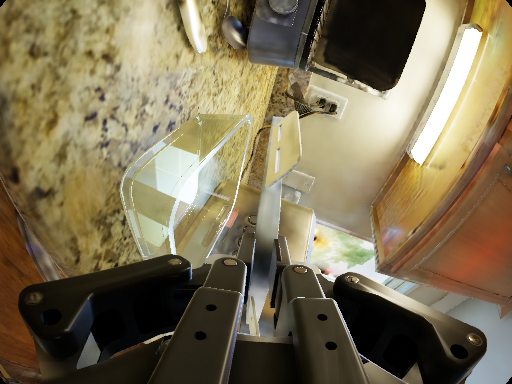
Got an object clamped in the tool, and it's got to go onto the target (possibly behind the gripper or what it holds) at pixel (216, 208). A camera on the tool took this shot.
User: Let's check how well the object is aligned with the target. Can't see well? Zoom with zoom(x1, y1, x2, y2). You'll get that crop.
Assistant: zoom(60, 84, 360, 384)
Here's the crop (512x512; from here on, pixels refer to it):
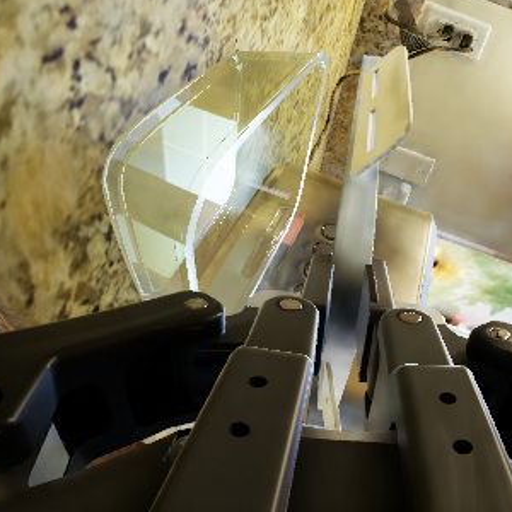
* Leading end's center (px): (340, 239)
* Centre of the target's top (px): (266, 211)
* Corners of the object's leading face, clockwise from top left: (365, 39), (345, 220), (316, 416), (323, 303)
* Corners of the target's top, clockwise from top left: (335, 38), (297, 212), (210, 375), (174, 209)
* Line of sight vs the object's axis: 89 degrees
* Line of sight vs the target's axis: 77 degrees
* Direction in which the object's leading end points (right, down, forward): [-0.99, -0.12, 0.05]
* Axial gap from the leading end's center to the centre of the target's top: 46.8 mm
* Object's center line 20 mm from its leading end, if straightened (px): (372, 251)
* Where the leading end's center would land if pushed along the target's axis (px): (267, 210)
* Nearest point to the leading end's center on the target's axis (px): (340, 240)

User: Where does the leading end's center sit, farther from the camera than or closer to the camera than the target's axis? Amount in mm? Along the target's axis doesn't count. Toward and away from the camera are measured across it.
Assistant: Can't tell exactly from this view: somewhere between 12.0 mm closer and 8.0 mm farther. I'd look again from closer, or from another side.

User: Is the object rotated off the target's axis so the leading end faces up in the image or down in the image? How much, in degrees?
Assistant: Down, 13 degrees

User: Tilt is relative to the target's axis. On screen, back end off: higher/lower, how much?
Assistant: Higher, 13°
